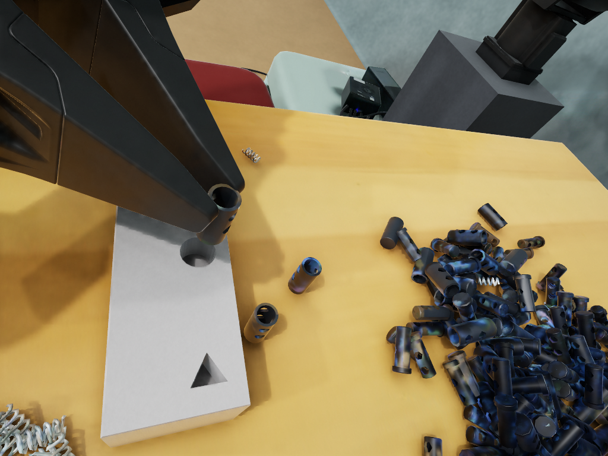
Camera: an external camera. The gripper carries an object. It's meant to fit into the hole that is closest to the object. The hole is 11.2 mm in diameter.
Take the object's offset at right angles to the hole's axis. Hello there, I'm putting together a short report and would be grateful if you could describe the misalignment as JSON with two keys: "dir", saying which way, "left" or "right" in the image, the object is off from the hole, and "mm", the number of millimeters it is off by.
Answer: {"dir": "right", "mm": 2.3}

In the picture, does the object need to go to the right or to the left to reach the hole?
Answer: It needs to go to the left.

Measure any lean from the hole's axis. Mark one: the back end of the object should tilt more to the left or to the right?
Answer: left

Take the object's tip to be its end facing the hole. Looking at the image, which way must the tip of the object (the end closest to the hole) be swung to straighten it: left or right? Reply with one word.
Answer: right

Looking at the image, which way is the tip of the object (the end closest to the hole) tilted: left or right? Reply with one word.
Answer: left

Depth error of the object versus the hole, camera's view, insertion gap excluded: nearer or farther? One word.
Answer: nearer

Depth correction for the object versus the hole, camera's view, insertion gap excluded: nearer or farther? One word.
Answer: farther

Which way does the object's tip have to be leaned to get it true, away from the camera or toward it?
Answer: Toward

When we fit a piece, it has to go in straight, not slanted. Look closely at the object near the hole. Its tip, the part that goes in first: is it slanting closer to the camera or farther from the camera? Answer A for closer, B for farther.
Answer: B
